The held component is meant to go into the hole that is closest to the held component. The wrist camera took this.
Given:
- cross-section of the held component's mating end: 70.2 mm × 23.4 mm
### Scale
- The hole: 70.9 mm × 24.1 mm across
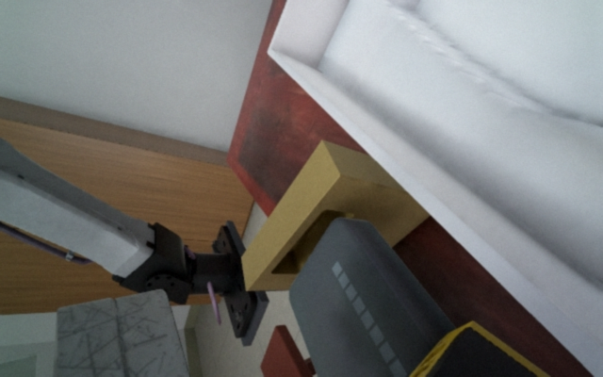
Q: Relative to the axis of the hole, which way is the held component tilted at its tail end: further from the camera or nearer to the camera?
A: Nearer
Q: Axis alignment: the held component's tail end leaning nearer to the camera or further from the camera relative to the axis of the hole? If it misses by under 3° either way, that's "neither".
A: Nearer
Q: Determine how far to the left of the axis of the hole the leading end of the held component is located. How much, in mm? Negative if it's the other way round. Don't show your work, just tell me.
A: -6
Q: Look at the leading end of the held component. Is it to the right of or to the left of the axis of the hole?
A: Right
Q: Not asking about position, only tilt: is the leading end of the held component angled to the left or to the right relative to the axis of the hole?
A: Left
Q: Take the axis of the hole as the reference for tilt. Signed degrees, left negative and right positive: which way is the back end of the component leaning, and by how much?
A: +8°
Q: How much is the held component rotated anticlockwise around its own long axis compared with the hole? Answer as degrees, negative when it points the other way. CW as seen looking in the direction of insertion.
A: 1
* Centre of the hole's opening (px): [309, 246]
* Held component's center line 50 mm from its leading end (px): [366, 334]
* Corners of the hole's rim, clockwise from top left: [324, 208], [356, 214], [298, 274], [269, 274]
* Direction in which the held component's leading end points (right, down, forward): [-0.36, -0.59, 0.72]
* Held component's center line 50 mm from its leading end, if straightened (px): [355, 343]
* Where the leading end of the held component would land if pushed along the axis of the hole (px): [317, 240]
